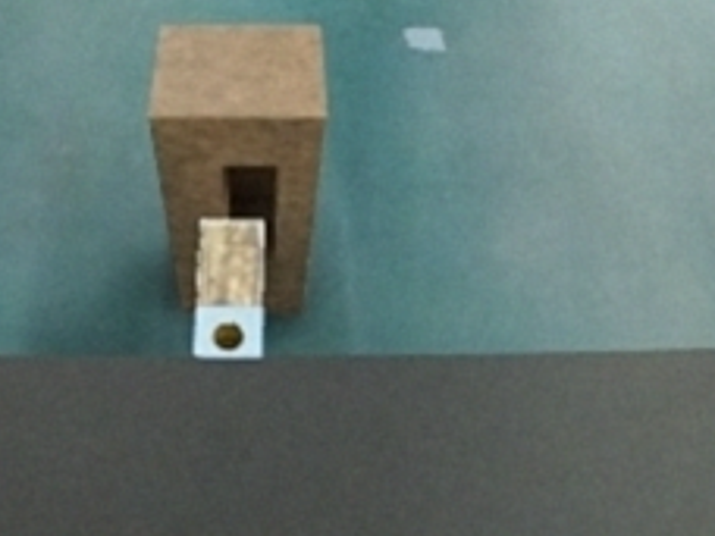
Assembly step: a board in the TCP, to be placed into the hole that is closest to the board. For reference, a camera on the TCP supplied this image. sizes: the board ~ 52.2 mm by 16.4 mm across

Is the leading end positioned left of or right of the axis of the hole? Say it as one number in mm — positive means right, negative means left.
-5.3
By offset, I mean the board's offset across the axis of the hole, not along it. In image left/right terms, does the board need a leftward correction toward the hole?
No
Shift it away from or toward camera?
Away
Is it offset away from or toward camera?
Toward
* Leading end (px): (232, 268)
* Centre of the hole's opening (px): (250, 216)
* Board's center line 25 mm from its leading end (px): (230, 344)
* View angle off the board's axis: 61 deg
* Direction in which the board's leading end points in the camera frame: [0.02, -0.90, 0.44]
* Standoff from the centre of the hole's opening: 25.2 mm
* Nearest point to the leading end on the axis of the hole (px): (249, 282)
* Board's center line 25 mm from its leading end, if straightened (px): (230, 342)
